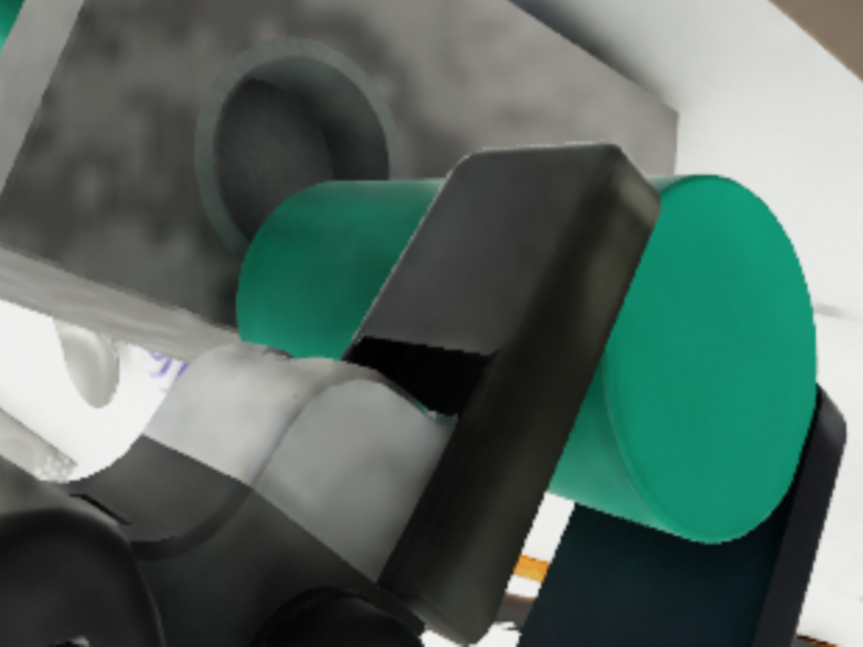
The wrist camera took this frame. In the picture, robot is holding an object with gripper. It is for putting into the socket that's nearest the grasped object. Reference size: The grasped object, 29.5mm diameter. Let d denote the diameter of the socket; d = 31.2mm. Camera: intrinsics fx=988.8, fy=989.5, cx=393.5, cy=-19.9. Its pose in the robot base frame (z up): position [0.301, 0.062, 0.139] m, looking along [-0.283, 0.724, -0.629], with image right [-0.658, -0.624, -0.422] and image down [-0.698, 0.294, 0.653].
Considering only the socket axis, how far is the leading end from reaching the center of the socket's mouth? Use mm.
9.7 mm
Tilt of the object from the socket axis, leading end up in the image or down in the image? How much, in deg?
7° up
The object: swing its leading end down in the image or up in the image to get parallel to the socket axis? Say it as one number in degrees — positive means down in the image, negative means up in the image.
7
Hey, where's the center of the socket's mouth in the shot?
(306, 158)
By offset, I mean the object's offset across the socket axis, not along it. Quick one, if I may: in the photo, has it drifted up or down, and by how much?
Down, 19.0 mm
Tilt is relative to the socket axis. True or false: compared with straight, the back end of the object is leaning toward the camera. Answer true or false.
true
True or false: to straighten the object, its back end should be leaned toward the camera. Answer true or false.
false
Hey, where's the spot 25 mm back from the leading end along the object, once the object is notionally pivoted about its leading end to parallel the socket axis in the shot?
(461, 281)
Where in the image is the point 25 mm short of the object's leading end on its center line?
(457, 312)
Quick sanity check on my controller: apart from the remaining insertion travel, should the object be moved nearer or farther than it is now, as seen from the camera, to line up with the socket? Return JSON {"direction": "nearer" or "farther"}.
{"direction": "farther"}
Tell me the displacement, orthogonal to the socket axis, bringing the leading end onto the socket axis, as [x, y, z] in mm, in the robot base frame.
[9.6, 0.0, -17.5]
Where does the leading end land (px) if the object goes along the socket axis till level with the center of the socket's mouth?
(294, 299)
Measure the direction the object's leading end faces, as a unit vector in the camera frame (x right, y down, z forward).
[-0.60, 0.17, 0.78]
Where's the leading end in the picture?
(334, 295)
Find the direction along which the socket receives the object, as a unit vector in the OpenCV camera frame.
[-0.62, 0.29, 0.72]
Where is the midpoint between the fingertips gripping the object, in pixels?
(660, 275)
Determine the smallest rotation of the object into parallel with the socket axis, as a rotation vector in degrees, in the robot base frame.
[7, 0, 3]
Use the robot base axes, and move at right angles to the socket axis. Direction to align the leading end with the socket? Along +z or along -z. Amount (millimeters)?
17.5 mm -z
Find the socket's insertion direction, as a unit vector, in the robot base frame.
[0.00, 1.00, 0.00]
